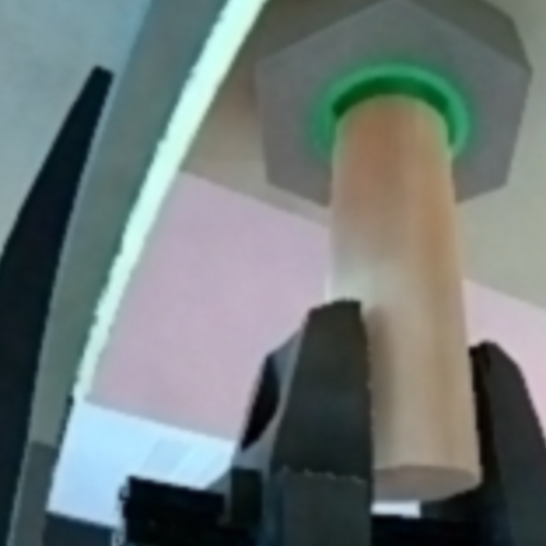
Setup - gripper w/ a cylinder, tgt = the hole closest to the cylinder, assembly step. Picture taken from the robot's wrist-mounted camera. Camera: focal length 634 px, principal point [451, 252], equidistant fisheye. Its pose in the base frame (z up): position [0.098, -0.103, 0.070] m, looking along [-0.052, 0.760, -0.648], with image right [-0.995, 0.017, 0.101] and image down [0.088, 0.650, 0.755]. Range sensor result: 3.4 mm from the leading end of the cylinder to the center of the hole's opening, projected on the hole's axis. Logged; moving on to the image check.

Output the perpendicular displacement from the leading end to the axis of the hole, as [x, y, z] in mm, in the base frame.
[0.0, 0.4, 0.0]
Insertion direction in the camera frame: [-0.10, -0.76, 0.65]
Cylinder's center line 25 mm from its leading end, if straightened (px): [394, 205]
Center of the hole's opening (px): [391, 130]
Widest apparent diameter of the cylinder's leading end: 112 px
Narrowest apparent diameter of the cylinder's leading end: 80 px
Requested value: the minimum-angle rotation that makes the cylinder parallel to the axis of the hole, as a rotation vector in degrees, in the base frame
[6, -2, 0]
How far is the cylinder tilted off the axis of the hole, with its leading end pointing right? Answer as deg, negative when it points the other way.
1
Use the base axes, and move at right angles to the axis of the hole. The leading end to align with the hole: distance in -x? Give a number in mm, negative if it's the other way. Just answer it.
0.0
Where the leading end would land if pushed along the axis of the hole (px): [391, 129]
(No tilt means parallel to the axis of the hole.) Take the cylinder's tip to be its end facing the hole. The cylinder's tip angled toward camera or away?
toward
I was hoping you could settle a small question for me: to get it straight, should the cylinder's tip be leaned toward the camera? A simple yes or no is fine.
No
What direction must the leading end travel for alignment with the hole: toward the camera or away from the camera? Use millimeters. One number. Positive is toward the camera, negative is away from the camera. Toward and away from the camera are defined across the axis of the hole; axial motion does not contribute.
-0.4
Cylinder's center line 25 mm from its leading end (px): [392, 212]
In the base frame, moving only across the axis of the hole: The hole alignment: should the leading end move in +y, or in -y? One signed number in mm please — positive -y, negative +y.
-0.4
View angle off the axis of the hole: 38°
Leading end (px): [391, 137]
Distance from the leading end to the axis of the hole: 0.4 mm
